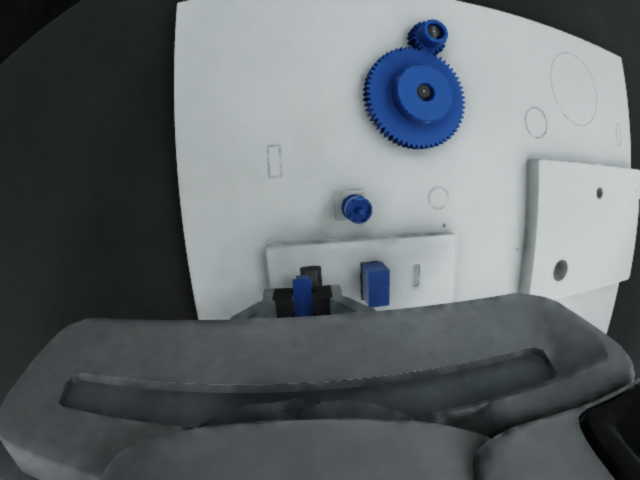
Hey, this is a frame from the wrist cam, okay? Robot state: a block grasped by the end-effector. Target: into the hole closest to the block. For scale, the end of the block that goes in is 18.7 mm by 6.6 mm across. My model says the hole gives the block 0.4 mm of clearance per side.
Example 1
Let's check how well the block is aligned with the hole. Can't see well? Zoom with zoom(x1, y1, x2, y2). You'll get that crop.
zoom(250, 240, 350, 340)
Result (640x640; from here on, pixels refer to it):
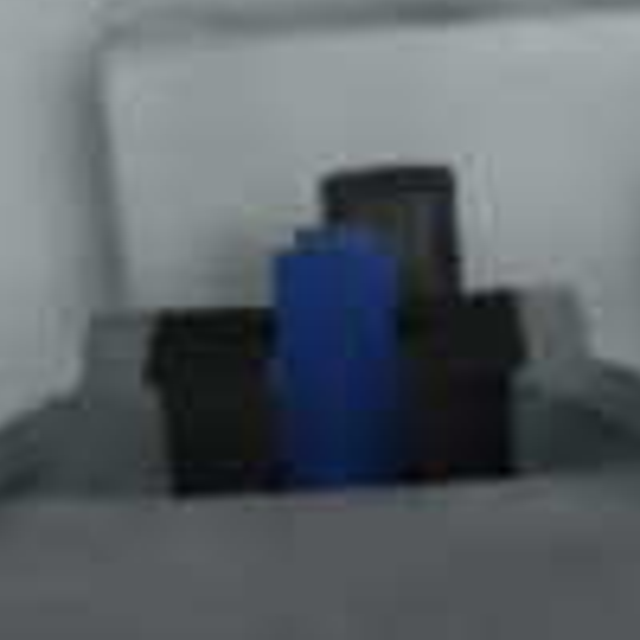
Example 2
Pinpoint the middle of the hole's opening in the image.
(394, 295)
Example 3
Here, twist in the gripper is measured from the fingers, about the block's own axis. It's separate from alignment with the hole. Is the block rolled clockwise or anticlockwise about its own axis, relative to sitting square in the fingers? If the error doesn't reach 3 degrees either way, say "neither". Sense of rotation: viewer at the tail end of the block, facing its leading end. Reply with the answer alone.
neither
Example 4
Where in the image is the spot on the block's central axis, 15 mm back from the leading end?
(341, 395)
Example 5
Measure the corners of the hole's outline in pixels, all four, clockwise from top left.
(346, 197), (430, 191), (441, 389), (360, 395)
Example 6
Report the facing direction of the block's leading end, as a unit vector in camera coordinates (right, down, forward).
[-0.06, -0.21, 0.97]
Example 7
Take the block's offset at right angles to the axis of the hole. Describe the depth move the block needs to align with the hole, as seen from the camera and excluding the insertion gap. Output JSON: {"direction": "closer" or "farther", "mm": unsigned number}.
{"direction": "farther", "mm": 1.5}
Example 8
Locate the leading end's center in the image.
(339, 326)
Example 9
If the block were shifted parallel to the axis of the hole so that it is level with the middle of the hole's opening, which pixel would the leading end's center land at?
(337, 285)
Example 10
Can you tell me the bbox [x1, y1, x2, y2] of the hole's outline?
[346, 191, 441, 395]
